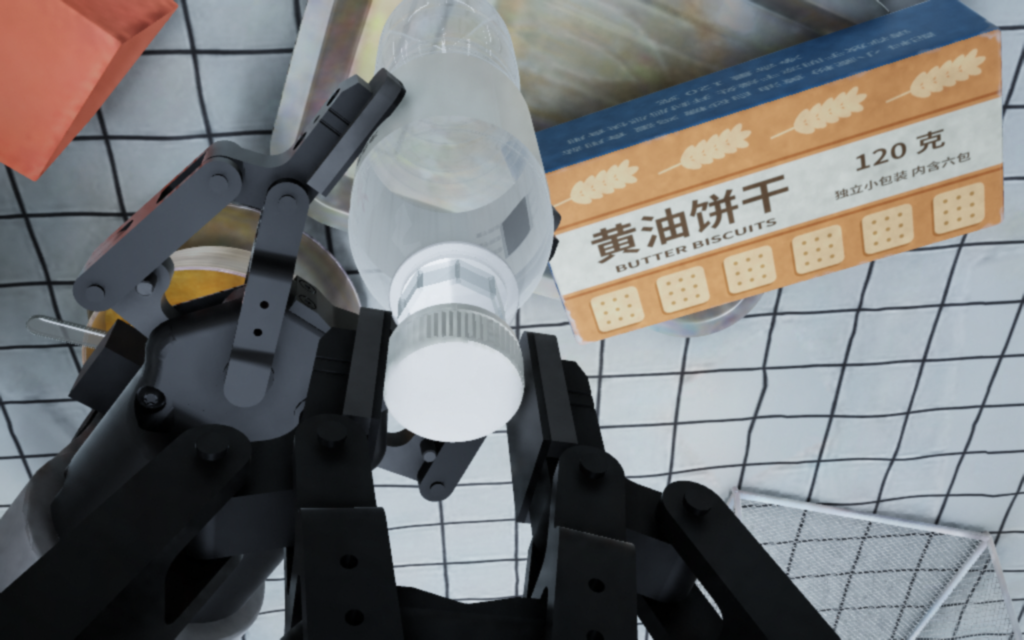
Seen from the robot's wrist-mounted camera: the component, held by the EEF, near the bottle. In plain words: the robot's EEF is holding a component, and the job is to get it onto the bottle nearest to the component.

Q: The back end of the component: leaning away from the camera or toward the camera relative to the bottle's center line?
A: Away
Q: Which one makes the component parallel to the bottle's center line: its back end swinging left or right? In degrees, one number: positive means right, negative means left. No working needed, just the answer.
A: 0.7
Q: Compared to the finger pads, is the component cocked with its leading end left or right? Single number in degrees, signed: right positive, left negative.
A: -0.3
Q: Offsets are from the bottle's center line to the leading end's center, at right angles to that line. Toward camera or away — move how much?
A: 1.5 mm toward the camera.
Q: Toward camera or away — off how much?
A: 1.5 mm away from the camera.
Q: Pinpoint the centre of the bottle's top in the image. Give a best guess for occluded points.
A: (451, 325)
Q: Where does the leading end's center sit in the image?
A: (453, 356)
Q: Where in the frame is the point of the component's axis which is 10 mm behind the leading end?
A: (453, 387)
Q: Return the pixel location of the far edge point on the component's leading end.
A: (454, 406)
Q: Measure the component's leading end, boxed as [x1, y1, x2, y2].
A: [385, 301, 521, 406]
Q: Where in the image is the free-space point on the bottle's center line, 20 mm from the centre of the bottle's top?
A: (453, 379)
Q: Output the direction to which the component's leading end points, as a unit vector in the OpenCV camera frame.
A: [-0.06, -0.60, 0.80]
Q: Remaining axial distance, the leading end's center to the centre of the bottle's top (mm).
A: 9.9 mm
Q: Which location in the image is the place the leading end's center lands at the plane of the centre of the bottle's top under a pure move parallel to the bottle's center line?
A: (452, 330)
